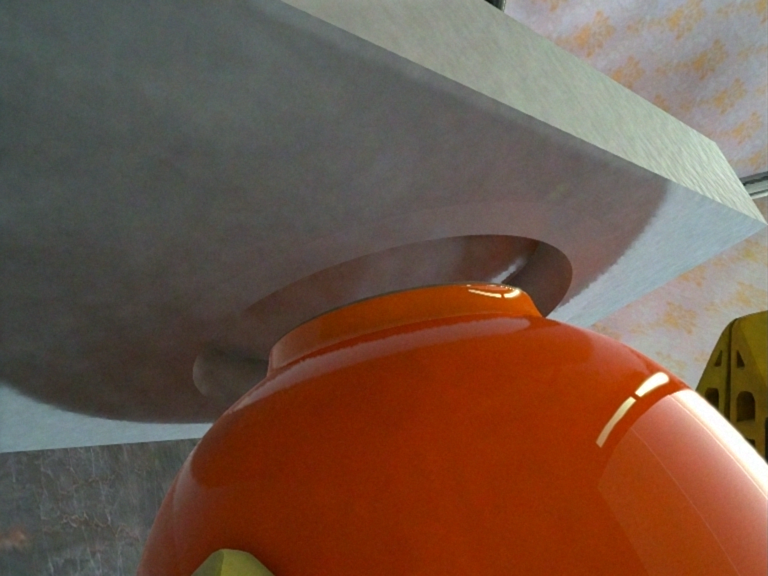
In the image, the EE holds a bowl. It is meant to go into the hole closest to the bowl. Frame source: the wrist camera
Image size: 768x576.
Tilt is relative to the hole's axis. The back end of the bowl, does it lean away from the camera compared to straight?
Yes
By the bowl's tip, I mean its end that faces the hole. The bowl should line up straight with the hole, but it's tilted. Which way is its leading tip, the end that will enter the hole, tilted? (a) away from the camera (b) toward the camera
b
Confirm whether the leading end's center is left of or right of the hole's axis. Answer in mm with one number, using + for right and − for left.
3
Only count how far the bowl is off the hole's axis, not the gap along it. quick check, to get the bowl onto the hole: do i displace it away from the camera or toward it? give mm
away from the camera, 11 mm
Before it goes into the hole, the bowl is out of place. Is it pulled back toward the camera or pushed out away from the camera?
Pulled back
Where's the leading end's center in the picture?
(401, 332)
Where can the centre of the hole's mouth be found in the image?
(389, 341)
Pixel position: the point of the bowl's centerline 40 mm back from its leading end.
(445, 538)
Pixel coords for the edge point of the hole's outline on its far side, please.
(406, 390)
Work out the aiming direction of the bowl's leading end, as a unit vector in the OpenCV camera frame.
[-0.20, -0.92, 0.35]
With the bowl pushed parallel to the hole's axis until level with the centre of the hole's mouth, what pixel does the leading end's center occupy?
(396, 319)
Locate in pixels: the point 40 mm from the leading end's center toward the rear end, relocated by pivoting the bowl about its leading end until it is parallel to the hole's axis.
(464, 533)
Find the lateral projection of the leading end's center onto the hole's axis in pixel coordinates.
(393, 354)
